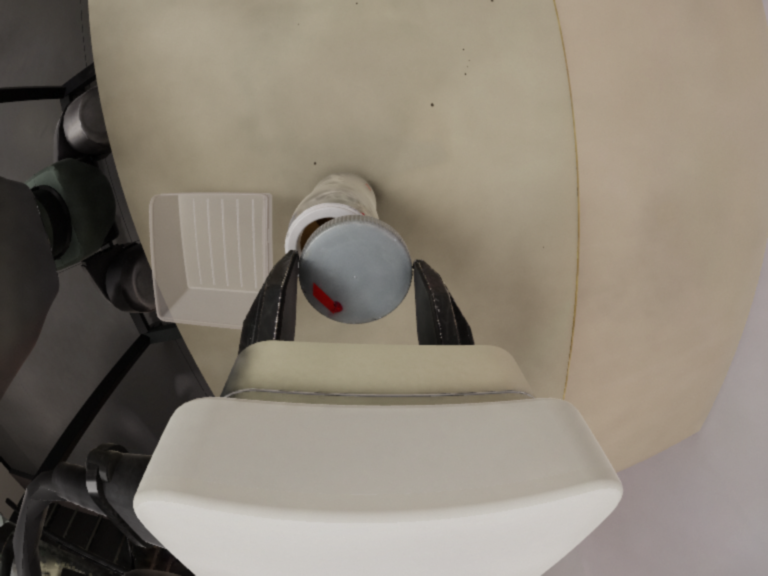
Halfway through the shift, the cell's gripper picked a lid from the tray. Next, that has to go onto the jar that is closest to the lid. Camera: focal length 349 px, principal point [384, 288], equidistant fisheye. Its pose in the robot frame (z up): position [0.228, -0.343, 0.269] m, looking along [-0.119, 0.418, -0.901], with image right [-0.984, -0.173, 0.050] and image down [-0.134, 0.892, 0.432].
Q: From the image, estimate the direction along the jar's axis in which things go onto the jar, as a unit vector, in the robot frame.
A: [0.00, 0.00, -1.00]
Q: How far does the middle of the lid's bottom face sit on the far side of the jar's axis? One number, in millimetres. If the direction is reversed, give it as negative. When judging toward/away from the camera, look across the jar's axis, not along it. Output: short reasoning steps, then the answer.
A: Leading end at [355, 268], jar at [329, 250]
Gap along the axis ≈ 13.3 mm
Pushed straight on, it lands at [356, 258]
Its miss has a component of 3.0 px away from the camera
Scale that way ≈ 1.92 px/mm
Offset = 3.0 / 1.92 = 1.6 mm
=> 1.6
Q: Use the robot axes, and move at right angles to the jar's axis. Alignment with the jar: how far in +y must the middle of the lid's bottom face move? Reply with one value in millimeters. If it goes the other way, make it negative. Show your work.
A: Move right ≈ -13.3 mm, along [-1.00, 0.03, 0.00]
Move away from the camera ≈ -1.5 mm, along [0.03, 1.00, 0.00]
y: -13.3 × 0.03 + -1.5 × 1.0 = -1.9 mm
=> -1.9
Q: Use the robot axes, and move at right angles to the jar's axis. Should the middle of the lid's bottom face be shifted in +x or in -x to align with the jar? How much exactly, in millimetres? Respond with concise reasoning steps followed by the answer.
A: Move right ≈ -13.3 mm, along [-1.00, 0.03, 0.00]
Move away from the camera ≈ -1.5 mm, along [0.03, 1.00, 0.00]
x: -13.3 × -1.0 + -1.5 × 0.03 = 13.3 mm
=> 13.3 mm +x
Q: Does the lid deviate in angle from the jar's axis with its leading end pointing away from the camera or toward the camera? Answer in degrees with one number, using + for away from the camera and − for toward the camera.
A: -1
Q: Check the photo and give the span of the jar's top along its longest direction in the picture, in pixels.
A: 88
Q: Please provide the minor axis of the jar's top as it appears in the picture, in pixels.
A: 84
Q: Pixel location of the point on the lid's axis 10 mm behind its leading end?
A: [355, 277]
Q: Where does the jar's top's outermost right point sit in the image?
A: [374, 258]
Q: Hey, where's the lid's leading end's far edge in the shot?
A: [346, 315]
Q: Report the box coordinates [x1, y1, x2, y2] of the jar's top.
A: [286, 206, 374, 291]
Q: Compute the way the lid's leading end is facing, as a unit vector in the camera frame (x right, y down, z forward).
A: [-0.07, -0.45, 0.89]
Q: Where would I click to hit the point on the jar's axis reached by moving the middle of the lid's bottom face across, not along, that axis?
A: [327, 260]
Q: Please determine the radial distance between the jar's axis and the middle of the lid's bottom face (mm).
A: 13.4
